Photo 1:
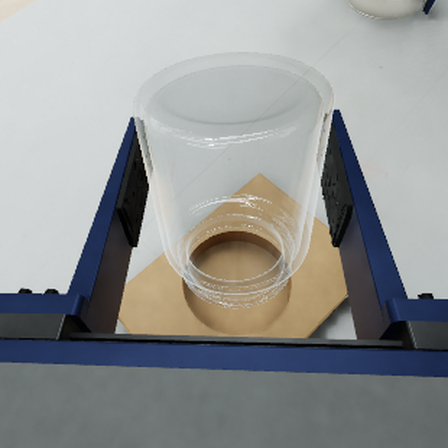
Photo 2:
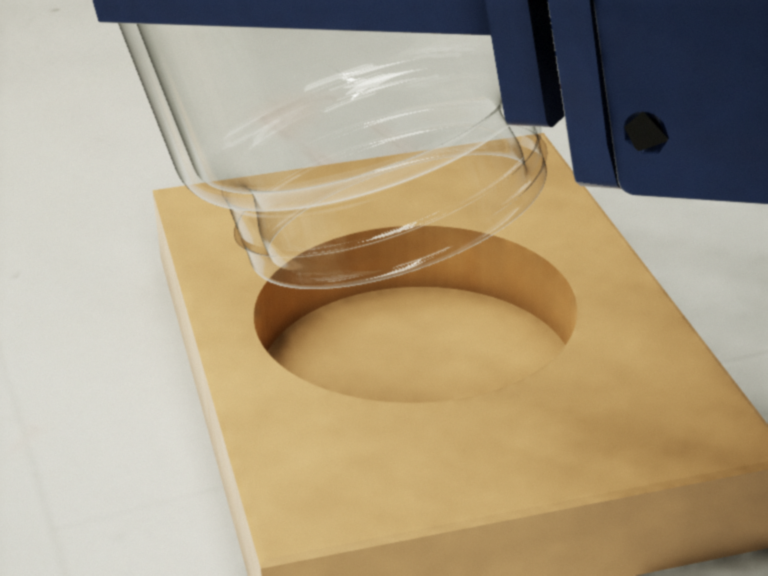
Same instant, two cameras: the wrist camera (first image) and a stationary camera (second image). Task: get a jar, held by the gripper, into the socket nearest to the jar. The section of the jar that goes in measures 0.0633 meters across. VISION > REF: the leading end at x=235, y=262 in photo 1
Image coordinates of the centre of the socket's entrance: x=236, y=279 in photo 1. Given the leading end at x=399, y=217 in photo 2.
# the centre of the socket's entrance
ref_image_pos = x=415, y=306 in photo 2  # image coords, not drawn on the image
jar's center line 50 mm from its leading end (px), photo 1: x=234, y=193
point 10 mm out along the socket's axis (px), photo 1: x=236, y=273
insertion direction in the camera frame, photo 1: [0.08, 0.48, 0.87]
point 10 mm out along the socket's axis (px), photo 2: x=414, y=264
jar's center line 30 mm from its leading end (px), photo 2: x=352, y=76
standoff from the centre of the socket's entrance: 20.3 mm
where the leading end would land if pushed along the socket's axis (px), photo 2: x=401, y=303
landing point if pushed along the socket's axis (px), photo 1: x=235, y=274
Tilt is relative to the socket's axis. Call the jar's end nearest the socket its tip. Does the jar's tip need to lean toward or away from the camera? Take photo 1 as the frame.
It needs to lean away from the camera.
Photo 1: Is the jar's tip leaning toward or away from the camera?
It's leaning toward the camera.
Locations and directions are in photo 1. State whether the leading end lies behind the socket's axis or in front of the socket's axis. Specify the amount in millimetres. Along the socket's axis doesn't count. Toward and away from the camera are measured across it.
behind, 3.0 mm
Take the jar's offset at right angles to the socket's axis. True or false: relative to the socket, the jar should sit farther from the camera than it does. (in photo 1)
False
